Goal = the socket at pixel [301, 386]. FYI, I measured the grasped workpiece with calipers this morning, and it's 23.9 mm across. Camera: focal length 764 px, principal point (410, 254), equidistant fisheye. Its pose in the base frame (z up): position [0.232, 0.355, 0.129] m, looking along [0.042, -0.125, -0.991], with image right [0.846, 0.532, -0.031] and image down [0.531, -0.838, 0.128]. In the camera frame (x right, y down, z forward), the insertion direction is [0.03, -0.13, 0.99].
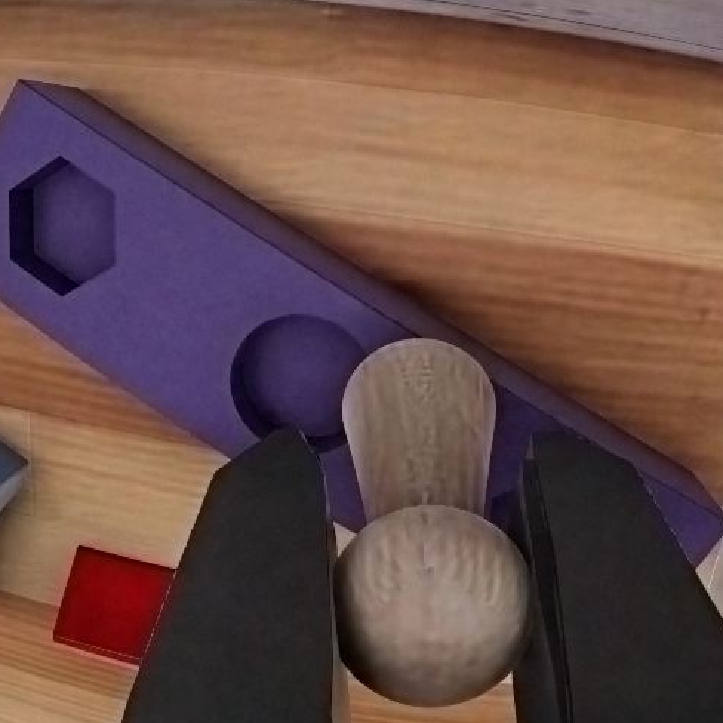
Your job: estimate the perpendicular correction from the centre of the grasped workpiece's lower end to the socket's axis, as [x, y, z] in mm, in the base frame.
[-17.1, -16.2, 0.0]
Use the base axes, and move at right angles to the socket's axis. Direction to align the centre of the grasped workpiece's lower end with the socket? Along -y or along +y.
-y
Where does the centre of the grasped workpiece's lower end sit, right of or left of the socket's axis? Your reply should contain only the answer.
Right
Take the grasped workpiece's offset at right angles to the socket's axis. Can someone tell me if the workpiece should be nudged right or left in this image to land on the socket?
It should be nudged left.
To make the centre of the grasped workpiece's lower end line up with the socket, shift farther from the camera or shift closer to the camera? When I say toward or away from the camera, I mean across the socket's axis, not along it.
Farther
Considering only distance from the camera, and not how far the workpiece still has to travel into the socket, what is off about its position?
It is too close to the camera
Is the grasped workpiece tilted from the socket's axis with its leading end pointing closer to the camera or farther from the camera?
Closer
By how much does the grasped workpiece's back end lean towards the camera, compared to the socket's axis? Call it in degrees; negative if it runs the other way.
-3
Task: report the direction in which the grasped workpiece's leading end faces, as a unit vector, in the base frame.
[-0.07, 0.03, -1.00]
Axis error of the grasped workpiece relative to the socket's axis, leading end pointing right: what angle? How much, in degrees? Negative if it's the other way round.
-4
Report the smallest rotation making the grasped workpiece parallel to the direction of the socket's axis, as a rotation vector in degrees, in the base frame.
[-2, -4, 0]
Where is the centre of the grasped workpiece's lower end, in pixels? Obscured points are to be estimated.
(419, 409)
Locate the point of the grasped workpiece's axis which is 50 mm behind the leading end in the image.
(430, 605)
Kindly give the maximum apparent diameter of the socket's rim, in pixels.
148 px
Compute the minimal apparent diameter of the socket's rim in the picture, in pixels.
138 px
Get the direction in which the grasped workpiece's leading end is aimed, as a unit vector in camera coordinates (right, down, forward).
[-0.01, -0.19, 0.98]
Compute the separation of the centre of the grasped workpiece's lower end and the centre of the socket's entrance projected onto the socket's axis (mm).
26 mm
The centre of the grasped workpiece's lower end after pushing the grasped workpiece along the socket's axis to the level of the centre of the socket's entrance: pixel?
(422, 365)
